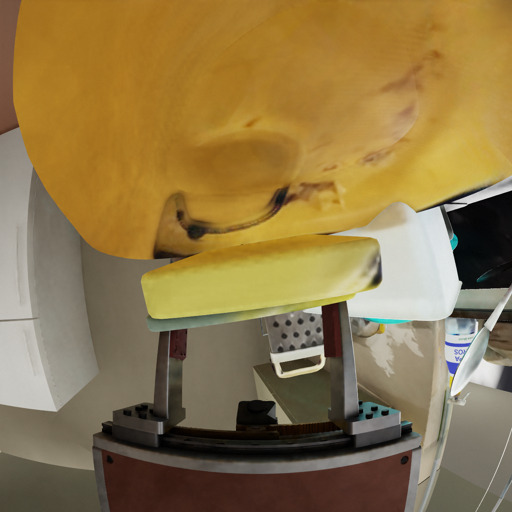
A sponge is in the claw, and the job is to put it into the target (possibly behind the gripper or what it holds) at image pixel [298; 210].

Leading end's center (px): (257, 245)
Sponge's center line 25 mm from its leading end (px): (264, 291)
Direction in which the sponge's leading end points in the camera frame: [-0.16, -0.98, -0.09]
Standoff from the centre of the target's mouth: 12.9 mm
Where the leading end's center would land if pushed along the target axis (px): (253, 222)
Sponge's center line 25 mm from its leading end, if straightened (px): (263, 292)
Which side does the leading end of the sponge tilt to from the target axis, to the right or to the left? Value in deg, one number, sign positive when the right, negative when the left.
0
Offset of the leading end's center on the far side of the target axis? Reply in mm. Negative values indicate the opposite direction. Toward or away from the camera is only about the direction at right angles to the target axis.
11.4
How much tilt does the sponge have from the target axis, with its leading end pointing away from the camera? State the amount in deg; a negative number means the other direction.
-10
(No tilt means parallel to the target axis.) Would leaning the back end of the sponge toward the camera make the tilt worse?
No
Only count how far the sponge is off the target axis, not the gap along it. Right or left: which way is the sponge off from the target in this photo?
It's off to the left.
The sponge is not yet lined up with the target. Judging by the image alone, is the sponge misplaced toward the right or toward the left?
Toward the left
